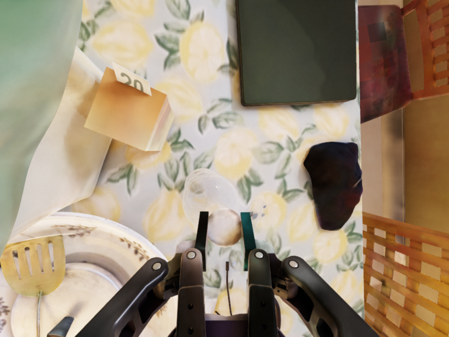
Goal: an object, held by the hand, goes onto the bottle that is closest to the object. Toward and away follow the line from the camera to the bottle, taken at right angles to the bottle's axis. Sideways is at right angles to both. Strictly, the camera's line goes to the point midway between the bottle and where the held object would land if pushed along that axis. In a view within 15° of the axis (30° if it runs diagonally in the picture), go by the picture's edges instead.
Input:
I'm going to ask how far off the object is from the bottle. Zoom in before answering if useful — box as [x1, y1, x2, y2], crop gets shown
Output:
[180, 170, 280, 270]
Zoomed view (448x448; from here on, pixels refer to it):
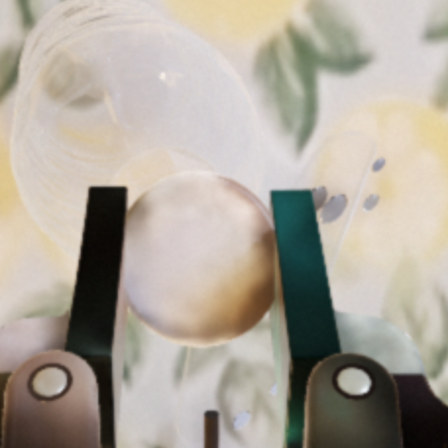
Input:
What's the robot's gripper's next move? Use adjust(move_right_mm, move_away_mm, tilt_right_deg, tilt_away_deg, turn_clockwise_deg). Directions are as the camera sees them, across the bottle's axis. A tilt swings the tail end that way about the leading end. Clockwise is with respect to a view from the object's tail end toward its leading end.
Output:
adjust(-2.0, -4.2, 3, 16, 0)
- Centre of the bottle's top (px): (173, 224)
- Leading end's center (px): (198, 249)
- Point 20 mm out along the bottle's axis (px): (191, 264)
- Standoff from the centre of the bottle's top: 5.8 mm
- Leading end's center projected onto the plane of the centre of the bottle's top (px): (192, 238)
